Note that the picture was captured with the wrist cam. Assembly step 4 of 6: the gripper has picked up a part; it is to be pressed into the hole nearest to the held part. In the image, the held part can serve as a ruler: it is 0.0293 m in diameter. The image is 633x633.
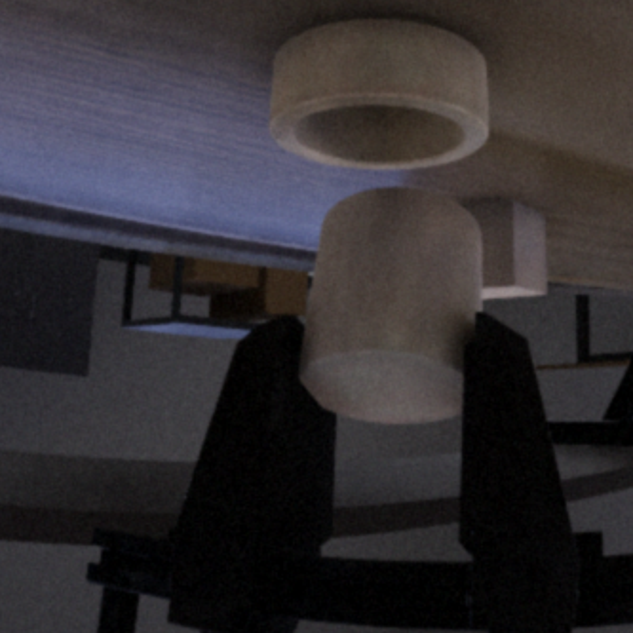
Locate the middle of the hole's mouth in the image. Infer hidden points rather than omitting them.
(378, 139)
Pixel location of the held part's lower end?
(401, 237)
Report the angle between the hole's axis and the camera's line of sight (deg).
71°
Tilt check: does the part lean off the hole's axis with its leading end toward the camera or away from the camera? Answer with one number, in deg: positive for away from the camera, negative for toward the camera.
+24
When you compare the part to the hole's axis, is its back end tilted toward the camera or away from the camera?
toward
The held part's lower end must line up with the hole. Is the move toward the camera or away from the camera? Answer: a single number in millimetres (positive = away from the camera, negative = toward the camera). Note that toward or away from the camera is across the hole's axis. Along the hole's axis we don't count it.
0.0
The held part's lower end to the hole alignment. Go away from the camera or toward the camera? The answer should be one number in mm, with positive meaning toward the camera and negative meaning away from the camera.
0.0
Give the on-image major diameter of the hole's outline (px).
171 px
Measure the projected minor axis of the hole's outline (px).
58 px
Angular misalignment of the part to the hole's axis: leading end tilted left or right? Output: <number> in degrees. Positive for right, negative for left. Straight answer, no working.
+3
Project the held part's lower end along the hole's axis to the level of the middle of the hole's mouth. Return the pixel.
(402, 139)
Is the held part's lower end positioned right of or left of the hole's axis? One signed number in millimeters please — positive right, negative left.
+4.6
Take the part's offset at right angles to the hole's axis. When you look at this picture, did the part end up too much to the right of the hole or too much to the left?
right
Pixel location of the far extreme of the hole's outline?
(379, 164)
